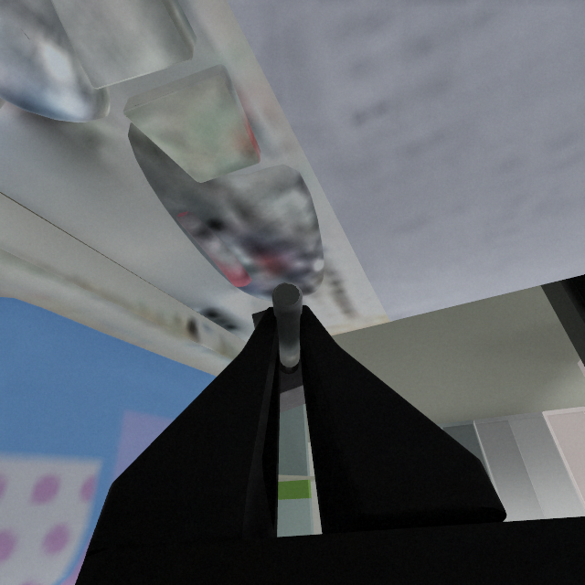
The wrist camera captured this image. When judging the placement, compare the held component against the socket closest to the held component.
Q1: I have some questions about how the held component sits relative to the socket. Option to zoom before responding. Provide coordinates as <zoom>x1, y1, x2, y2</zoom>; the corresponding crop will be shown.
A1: <zoom>240, 290, 340, 390</zoom>
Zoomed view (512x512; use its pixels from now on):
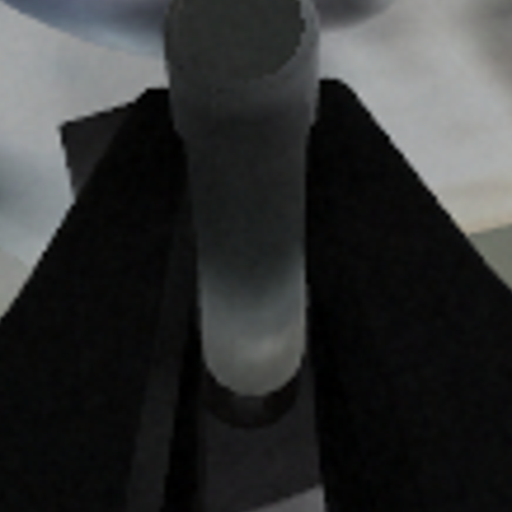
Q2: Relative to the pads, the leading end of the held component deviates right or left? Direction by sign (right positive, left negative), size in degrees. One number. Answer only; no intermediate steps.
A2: 0
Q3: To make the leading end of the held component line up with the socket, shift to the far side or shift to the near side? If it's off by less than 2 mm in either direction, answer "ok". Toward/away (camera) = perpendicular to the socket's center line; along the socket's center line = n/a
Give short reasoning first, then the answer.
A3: Leading end at (253,349), socket at (249,379)
Gap along the axis ≈ 15.3 mm
Pushed straight in, it lands at (253,403)
Its miss has a component of 24.0 px to the near side
Scale that way ≈ 9.62 px/mm
Offset = 24.0 / 9.62 = 2.5 mm
So: far side
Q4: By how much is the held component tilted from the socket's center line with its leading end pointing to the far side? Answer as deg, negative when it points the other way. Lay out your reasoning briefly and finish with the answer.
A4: Leading end at (253,349)
50 mm back along its center line: (244,130)
If it were straight, that would be at (253,82)
The difference has a component of 47.5 px to the near side
At about 13.28 px/mm, that's 47.5 / 13.28 = 3.6 mm
Its tail end leans asin(3.6 / 50) = 4° that way, so its leading end points to the far side
So: 4
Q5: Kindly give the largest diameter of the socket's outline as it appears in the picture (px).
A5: 103 px
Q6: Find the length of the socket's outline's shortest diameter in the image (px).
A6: 97 px
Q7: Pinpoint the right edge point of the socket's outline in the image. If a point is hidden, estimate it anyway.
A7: (301,379)
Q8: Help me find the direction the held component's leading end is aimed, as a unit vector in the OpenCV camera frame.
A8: [0.00, 0.47, 0.88]
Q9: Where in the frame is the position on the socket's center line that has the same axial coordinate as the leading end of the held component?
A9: (249,323)
